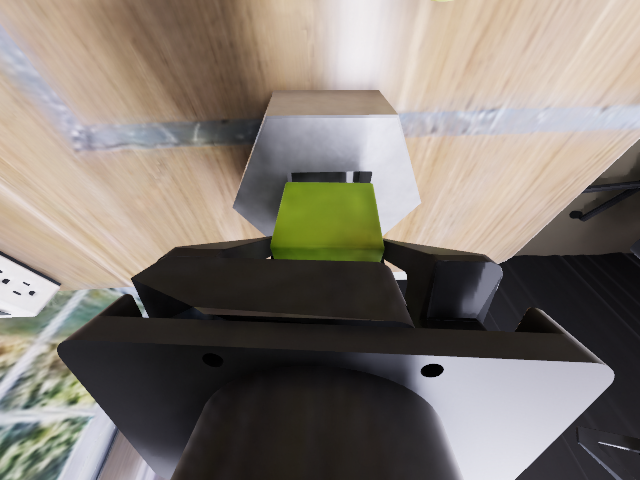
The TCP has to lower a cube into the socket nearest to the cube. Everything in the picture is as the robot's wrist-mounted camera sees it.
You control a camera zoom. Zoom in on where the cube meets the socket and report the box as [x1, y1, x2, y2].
[260, 140, 410, 290]
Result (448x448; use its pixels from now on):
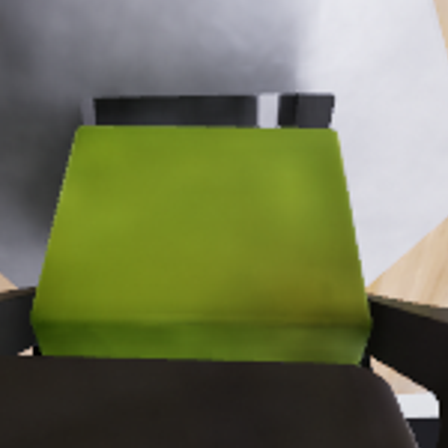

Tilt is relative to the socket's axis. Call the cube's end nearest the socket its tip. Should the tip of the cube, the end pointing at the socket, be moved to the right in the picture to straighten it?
No

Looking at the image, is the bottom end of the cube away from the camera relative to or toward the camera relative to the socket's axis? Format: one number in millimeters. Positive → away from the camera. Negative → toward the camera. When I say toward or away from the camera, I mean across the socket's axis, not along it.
0

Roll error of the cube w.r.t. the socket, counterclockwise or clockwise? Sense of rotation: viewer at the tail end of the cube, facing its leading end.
counterclockwise

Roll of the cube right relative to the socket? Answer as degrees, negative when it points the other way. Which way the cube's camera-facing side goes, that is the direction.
-1.9

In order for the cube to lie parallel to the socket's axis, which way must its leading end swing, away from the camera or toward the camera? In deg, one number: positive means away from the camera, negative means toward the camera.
1.3

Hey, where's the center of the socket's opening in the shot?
(204,195)

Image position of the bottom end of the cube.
(205,219)

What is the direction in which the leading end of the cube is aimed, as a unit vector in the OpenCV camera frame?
[0.05, -0.77, 0.63]

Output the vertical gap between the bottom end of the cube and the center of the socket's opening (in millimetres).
9

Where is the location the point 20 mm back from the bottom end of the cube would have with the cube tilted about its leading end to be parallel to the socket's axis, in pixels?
(212,278)

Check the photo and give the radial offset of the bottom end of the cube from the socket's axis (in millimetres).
1
